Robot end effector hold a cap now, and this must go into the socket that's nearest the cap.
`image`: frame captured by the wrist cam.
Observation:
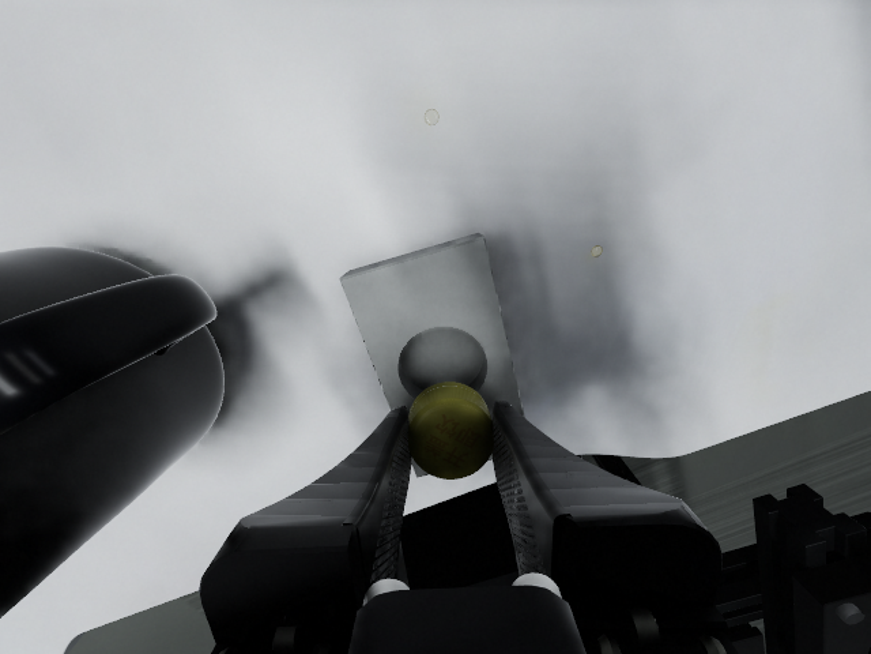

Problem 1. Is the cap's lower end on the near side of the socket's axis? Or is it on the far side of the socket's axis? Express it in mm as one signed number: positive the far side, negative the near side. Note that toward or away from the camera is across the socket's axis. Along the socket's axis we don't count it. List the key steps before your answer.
Leading end at (448, 419), socket at (442, 368)
Gap along the axis ≈ 5.2 mm
Pushed straight in, it lands at (448, 411)
Its miss has a component of 43.2 px to the far side
Scale that way ≈ 2.22 px/mm
Offset = 43.2 / 2.22 = 19.5 mm
=> +19.5
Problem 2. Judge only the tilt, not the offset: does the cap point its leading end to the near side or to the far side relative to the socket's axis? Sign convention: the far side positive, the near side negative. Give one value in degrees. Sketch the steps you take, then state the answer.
Leading end at (448, 419)
10 mm back along its center line: (450, 432)
If it were straight, that would be at (450, 436)
The difference has a component of 3.8 px to the near side
At about 2.31 px/mm, that's 3.8 / 2.31 = 1.6 mm
Its back end leans asin(1.6 / 10) = 9° that way, so its leading end points to the far side
=> +9
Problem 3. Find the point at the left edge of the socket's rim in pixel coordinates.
(398, 372)
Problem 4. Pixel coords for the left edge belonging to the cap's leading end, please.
(408, 423)
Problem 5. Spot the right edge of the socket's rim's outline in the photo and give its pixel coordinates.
(487, 365)
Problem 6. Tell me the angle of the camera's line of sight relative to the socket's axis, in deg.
27°
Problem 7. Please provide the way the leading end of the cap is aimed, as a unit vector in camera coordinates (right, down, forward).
[-0.01, -0.18, 0.98]
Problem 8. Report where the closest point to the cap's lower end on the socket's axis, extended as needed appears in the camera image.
(443, 375)
